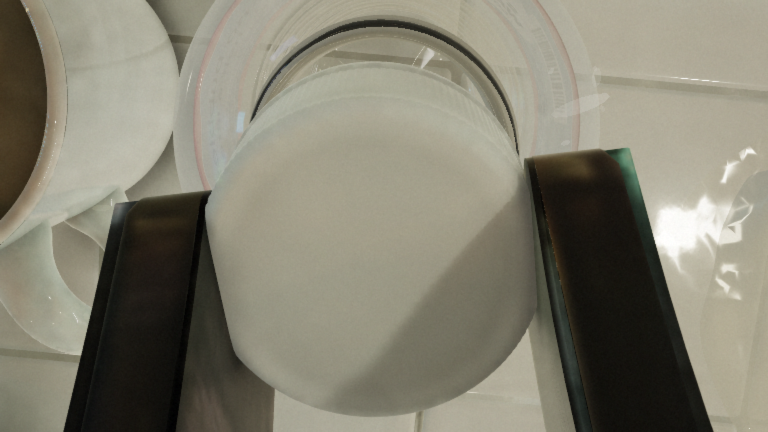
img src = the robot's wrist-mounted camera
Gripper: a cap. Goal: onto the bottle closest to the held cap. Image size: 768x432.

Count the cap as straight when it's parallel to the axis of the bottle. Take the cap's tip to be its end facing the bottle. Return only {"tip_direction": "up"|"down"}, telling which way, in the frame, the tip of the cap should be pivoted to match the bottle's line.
{"tip_direction": "down"}
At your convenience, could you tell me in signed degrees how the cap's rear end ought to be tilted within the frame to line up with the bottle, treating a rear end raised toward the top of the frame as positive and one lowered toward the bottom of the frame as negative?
+10.8°
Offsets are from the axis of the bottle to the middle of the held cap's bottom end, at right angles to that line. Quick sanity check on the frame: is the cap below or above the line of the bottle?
Below
